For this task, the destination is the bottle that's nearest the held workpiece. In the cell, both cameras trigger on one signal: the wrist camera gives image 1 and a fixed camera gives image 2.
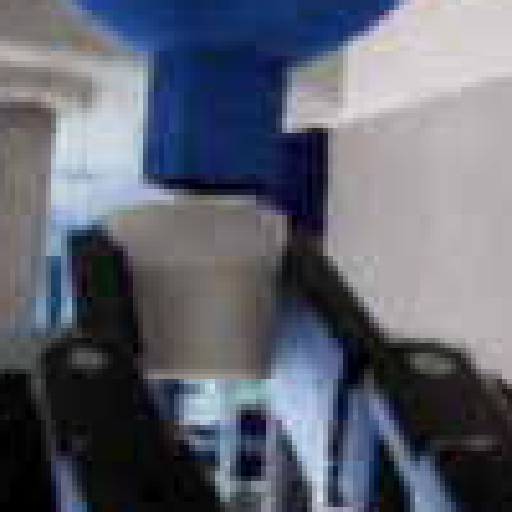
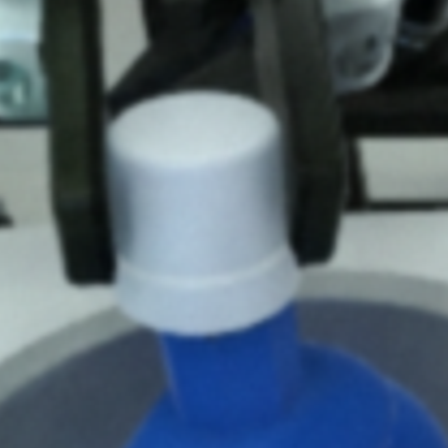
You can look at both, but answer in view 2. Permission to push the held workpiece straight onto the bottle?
No. Swing the held workpiece's back end 4° left, pivoting on its leading end. Move the held workpiece 2 mm right and 2 mm away from the camera. Then push it straight on.
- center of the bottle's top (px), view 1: (209, 186)
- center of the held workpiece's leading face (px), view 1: (193, 214)
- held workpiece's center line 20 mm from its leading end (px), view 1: (194, 356)
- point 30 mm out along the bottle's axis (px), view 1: (195, 402)
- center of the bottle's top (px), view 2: (220, 293)
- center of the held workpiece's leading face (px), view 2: (206, 281)
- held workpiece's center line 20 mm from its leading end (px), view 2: (194, 146)
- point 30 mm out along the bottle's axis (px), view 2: (186, 92)
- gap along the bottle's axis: 4 mm
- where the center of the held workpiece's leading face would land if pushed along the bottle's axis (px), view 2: (210, 304)
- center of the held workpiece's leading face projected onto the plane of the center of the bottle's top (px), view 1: (194, 187)
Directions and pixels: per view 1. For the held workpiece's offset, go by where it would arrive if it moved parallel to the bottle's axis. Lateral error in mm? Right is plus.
-2 mm
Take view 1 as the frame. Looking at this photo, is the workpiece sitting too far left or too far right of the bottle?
It's sitting too far left.
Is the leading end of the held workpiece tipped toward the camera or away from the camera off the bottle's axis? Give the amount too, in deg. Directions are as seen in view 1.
0°
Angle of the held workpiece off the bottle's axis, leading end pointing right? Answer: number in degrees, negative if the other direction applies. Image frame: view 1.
-4
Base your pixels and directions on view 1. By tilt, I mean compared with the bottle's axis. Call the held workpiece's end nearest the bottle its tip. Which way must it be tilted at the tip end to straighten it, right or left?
right
